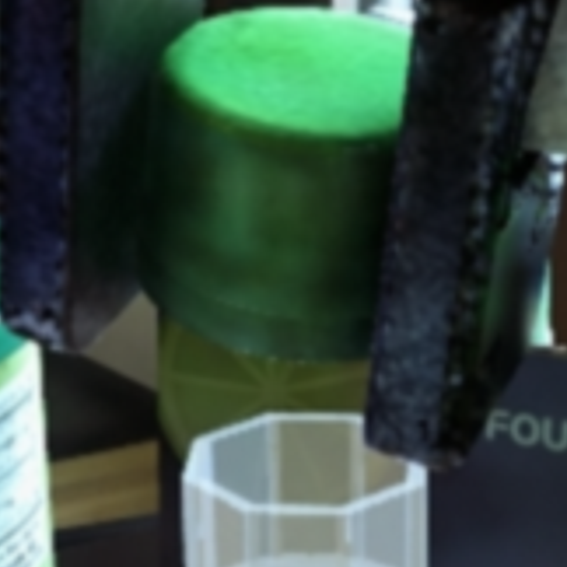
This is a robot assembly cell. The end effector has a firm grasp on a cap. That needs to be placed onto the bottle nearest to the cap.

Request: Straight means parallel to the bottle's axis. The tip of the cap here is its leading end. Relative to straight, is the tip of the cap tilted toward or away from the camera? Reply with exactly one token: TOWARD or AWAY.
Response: AWAY
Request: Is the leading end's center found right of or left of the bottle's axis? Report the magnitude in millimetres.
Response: 0 mm
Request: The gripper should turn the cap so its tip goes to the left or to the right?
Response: So the tip goes to the right.
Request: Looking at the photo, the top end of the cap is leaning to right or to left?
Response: right
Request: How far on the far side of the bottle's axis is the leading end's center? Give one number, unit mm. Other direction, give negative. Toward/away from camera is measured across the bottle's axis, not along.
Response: 0
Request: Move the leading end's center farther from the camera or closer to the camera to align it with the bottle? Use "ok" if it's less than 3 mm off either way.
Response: ok
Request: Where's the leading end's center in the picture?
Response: x=299, y=273
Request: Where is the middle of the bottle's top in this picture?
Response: x=306, y=461
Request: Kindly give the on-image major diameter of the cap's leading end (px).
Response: 329 px
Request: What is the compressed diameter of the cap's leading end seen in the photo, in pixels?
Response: 167 px
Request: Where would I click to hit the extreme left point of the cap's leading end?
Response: x=134, y=261
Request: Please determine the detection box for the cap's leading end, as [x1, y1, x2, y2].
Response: [135, 194, 462, 364]
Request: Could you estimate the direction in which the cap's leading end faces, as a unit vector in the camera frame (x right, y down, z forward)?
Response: [-0.07, 0.84, 0.54]
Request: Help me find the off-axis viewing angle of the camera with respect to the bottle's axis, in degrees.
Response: 65°
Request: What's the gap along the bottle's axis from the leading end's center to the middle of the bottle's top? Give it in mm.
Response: 16 mm
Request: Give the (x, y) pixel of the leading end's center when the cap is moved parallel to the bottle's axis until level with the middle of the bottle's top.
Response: x=302, y=461
